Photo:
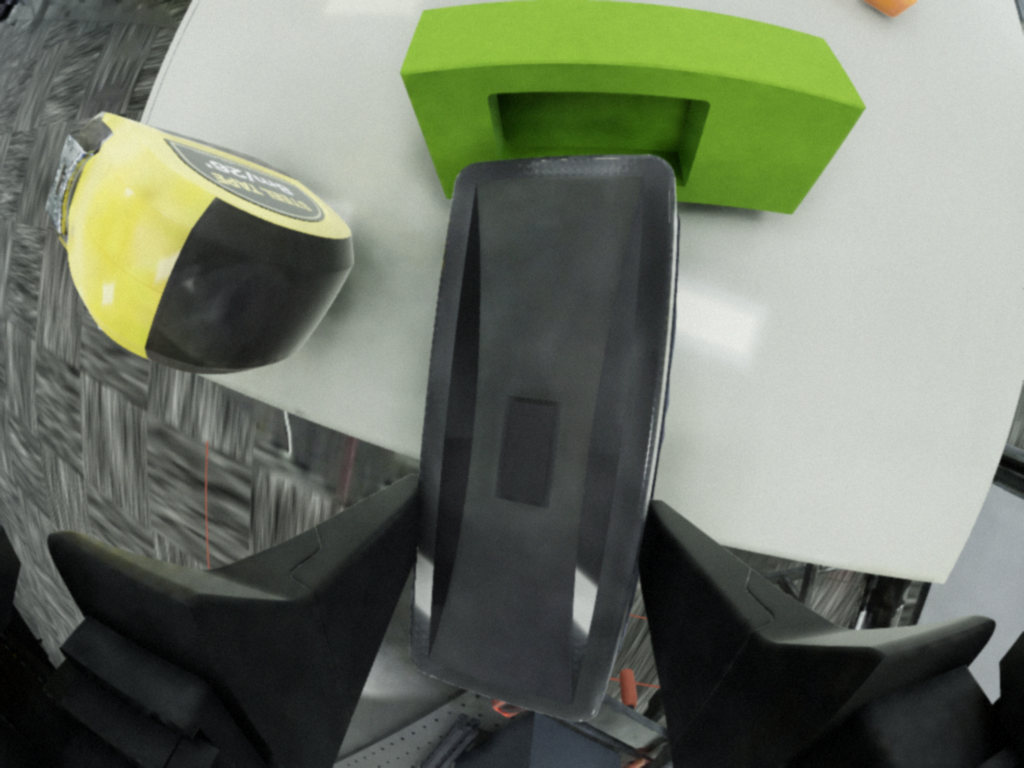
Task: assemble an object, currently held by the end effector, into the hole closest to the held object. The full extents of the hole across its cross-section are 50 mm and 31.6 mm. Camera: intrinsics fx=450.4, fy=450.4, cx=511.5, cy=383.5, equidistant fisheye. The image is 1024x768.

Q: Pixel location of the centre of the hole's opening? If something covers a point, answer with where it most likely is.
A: (598, 141)
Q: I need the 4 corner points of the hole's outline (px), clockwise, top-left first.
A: (486, 93), (714, 102), (685, 186), (502, 181)
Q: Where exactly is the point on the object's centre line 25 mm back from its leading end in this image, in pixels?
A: (567, 282)
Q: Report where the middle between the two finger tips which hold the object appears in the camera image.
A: (525, 508)
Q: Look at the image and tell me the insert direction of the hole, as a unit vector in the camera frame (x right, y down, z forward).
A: [0.05, -0.97, 0.24]
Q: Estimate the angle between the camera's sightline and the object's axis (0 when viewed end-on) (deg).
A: 65
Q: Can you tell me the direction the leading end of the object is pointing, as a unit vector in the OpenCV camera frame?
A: [0.11, -0.99, -0.02]
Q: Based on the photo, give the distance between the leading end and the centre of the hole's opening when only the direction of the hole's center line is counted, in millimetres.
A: 9.7
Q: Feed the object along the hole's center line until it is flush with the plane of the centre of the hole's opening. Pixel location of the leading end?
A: (575, 154)
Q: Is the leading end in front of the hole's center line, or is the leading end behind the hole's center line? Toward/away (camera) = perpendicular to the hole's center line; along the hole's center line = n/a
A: Behind
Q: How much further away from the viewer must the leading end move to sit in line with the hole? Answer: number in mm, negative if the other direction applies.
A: -4.5
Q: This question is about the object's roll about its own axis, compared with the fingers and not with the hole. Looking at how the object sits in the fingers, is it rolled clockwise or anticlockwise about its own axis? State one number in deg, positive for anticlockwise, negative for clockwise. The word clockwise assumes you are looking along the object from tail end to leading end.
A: 19
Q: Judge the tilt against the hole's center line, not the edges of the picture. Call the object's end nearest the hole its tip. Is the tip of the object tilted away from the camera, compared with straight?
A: No
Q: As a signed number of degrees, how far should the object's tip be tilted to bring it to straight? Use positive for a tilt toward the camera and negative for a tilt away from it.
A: -14°
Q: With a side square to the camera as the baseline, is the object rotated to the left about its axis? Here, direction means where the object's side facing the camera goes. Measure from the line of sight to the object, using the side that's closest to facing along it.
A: Yes
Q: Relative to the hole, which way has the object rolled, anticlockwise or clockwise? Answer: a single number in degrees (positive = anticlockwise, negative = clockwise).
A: 14
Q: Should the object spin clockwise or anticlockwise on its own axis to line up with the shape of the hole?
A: Clockwise
